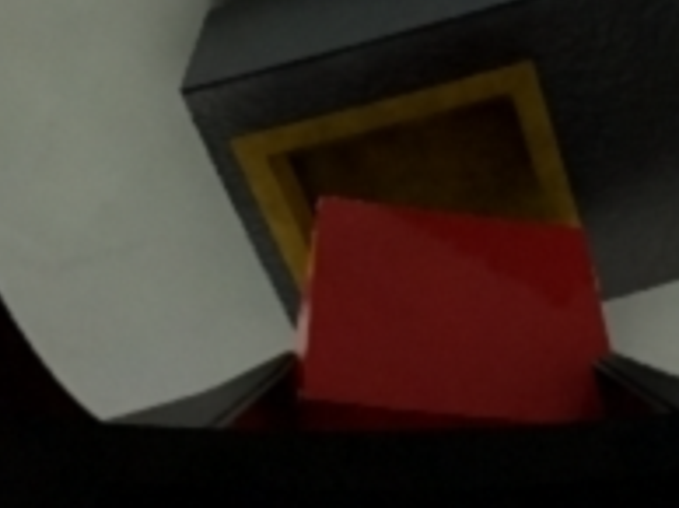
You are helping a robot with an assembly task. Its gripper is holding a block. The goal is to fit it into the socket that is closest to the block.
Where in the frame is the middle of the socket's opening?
(423, 222)

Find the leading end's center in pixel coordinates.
(429, 307)

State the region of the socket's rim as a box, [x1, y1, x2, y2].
[265, 91, 569, 332]

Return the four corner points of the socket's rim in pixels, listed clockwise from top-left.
(265, 155), (510, 91), (569, 279), (347, 332)

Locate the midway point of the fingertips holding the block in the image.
(430, 371)

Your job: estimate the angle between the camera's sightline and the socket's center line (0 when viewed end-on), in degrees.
37

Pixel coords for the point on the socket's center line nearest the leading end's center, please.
(425, 298)

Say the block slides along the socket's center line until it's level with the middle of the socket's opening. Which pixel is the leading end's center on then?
(426, 231)

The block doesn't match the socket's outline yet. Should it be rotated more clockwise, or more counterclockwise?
It should be rotated more counterclockwise.

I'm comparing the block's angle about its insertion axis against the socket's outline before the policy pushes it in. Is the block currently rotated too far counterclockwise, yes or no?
No.

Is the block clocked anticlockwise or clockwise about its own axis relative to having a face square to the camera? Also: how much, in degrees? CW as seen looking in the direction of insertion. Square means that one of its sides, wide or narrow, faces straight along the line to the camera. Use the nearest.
12° clockwise

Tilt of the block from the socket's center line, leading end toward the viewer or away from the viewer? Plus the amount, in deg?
2° toward

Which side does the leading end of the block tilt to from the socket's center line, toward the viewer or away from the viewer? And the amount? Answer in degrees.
2° toward
